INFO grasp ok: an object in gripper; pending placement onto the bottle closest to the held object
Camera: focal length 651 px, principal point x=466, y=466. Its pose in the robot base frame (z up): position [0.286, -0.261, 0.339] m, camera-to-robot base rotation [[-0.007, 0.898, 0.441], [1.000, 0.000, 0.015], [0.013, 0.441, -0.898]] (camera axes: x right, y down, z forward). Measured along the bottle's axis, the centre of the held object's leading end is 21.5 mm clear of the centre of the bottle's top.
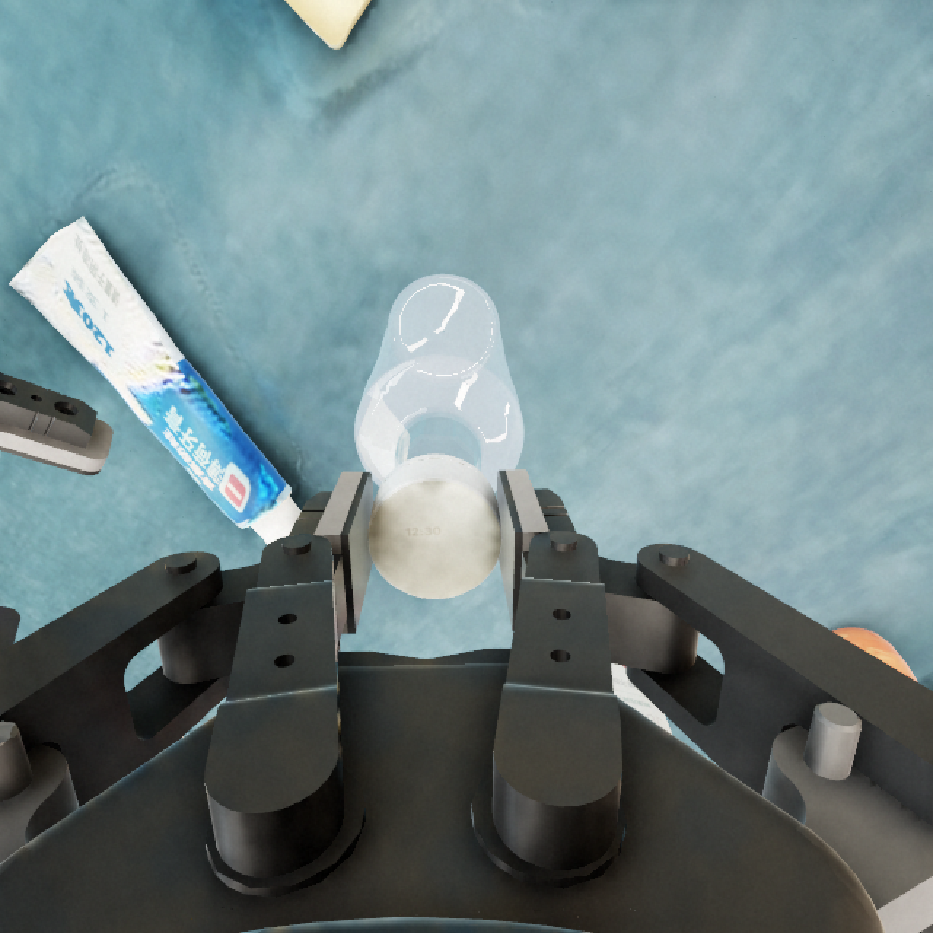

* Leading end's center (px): x=436, y=511
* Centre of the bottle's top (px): x=437, y=474
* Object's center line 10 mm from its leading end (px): x=435, y=528
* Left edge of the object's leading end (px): x=374, y=508
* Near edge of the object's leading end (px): x=439, y=453
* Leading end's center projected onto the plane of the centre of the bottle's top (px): x=438, y=473
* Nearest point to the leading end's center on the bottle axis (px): x=435, y=512
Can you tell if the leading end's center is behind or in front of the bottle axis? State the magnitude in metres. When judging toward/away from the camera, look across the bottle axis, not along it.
0.0003 m in front
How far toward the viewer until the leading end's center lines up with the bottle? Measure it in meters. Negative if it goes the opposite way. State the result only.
-0.0003
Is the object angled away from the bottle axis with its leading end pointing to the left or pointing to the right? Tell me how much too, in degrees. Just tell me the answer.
0.4° left
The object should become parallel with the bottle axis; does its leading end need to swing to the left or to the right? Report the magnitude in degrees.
0.4° right
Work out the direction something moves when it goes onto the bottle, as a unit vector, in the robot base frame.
[0.00, 0.00, -1.00]
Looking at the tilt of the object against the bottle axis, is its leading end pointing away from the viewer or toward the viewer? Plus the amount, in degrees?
5.5° away
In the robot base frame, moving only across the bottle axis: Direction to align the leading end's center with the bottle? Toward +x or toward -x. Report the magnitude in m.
0.0003 m +x
